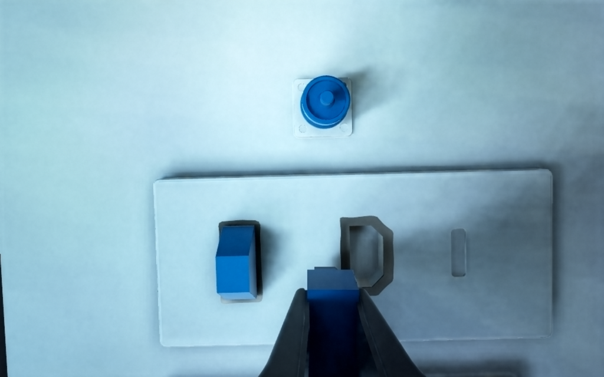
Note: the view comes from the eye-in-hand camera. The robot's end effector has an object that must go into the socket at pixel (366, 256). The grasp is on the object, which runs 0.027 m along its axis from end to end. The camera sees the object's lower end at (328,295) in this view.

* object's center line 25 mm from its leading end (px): (332,331)
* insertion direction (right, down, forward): [0.00, -0.06, 1.00]
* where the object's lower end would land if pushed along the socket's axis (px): (326,288)
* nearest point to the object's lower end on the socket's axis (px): (370,262)
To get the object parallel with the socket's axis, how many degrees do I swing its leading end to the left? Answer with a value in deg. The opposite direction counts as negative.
1
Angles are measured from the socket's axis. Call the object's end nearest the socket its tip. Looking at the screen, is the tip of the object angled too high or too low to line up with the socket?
Too high
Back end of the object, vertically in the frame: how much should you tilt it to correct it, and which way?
4°, up
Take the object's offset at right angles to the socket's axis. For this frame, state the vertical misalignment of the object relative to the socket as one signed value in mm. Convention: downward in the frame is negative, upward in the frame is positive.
-9 mm
